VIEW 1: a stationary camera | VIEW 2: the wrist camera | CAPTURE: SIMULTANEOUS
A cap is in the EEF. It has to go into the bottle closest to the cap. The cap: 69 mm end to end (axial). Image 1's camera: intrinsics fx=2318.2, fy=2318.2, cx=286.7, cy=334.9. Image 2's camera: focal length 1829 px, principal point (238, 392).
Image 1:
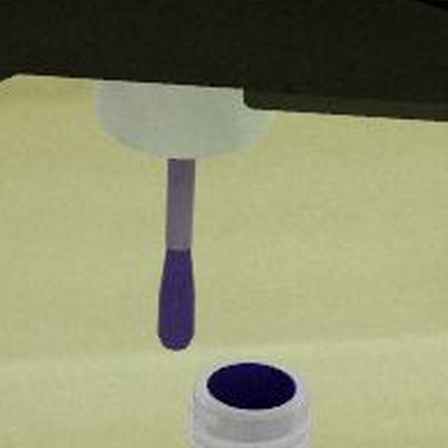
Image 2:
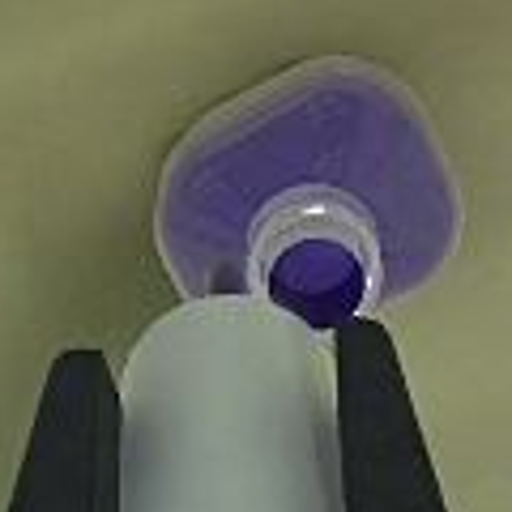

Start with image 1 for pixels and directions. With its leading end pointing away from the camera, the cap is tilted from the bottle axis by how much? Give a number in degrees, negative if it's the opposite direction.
5

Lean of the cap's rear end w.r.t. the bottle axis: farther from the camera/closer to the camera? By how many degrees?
closer, 5°

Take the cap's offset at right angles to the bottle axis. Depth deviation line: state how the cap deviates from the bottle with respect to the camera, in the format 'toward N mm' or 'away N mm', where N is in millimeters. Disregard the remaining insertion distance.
away 3.4 mm

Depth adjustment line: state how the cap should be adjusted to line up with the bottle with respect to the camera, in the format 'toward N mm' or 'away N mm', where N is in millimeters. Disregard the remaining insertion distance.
toward 3.4 mm

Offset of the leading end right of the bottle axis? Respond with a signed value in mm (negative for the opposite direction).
-8.1

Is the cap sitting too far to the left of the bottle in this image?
Yes
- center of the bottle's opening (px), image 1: (251, 385)
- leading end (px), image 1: (175, 343)
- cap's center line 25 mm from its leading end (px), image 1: (182, 136)
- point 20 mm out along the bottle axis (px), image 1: (260, 214)
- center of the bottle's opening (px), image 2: (316, 285)
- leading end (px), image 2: (227, 271)
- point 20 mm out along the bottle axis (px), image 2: (325, 351)
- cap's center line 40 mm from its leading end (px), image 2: (231, 463)
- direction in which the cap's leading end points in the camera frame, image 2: [-0.01, -0.41, 0.91]
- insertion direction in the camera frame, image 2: [0.00, -0.34, 0.94]
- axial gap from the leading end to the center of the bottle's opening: 2.6 mm
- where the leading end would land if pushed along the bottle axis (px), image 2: (227, 263)
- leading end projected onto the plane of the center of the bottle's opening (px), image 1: (174, 364)

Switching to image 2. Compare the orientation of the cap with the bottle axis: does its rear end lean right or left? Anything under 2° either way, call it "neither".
neither
